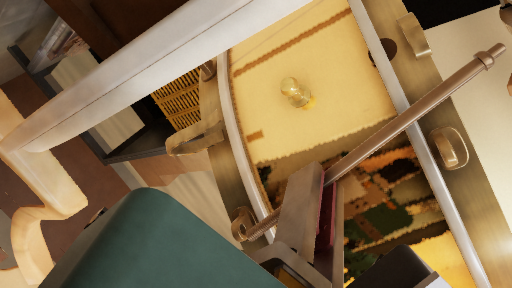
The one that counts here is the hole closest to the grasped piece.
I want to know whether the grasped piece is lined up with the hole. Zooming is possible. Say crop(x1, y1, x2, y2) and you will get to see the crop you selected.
crop(210, 188, 310, 288)
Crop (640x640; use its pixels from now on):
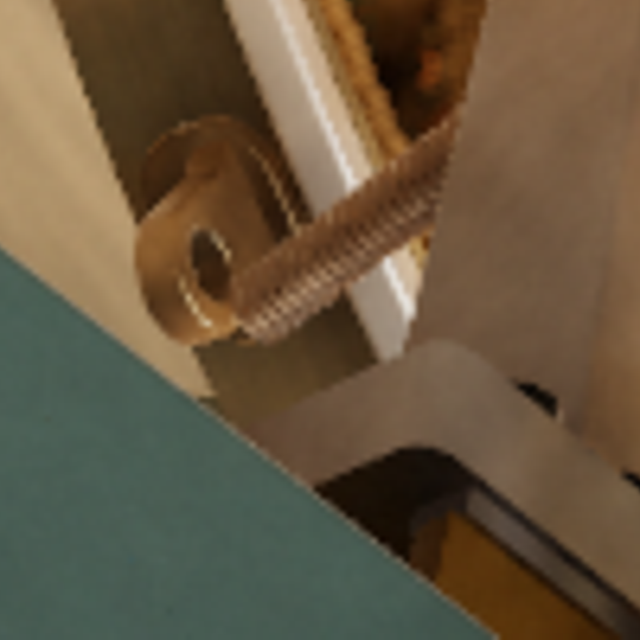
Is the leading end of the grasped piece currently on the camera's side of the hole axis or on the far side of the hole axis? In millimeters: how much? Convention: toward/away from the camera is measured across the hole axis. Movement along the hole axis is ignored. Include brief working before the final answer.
Leading end at (248, 316), hole at (212, 265)
Gap along the axis ≈ 6.2 mm
Pushed straight in, it lands at (187, 338)
Its miss has a component of 47.8 px towards the camera
Scale that way ≈ 5.51 px/mm
Offset = 47.8 / 5.51 = 8.7 mm
Answer: 8.7 mm to the camera's side
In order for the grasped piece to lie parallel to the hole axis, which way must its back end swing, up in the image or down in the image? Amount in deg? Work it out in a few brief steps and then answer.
Leading end at (248, 316)
10 mm back along its center line: (333, 252)
If it were straight, that would be at (348, 279)
The difference has a component of 31.3 px up in the image
At about 12.34 px/mm, that's 31.3 / 12.34 = 2.5 mm
Its back end leans asin(2.5 / 10) = 14° that way, so its leading end points down in the image
Answer: 14 degrees down
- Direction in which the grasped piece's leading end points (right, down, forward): [-0.72, 0.62, 0.33]
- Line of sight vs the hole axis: 62 degrees
